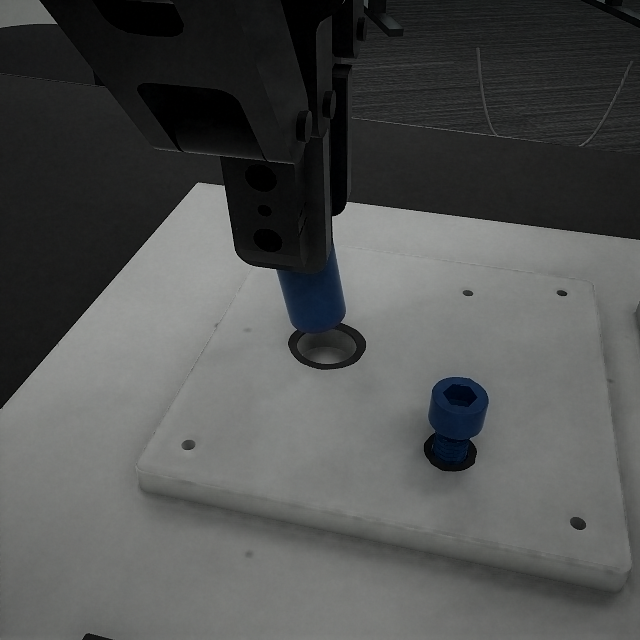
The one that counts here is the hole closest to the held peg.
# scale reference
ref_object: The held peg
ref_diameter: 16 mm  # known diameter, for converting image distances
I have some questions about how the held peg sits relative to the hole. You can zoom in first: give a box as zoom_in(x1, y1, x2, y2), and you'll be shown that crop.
zoom_in(220, 230, 380, 390)
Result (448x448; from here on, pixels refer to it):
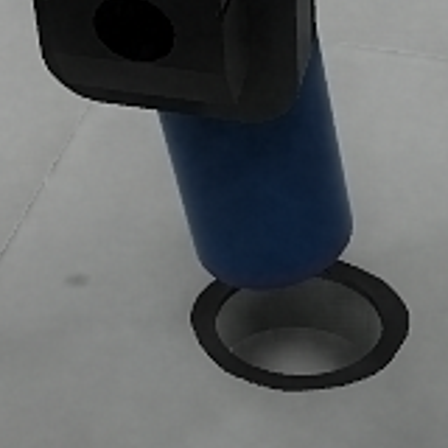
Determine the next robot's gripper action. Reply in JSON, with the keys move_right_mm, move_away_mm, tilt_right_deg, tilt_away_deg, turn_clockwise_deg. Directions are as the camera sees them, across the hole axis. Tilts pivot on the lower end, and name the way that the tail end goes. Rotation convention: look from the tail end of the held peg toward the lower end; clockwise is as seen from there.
{"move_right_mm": 2.8, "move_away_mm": -1.3, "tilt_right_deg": 10, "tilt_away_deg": 8, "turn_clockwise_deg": 0}
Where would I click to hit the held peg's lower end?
(274, 234)
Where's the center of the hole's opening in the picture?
(299, 320)
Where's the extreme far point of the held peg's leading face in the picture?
(274, 180)
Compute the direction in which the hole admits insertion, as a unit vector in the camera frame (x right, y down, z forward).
[-0.02, 0.80, 0.60]
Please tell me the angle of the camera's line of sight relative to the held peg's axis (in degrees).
46 deg
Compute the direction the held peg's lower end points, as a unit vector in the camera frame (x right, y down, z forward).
[0.16, 0.70, 0.70]
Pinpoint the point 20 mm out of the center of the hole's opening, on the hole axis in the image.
(304, 158)
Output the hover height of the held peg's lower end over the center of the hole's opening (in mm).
10 mm
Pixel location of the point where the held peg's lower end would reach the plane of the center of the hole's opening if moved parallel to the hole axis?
(272, 311)
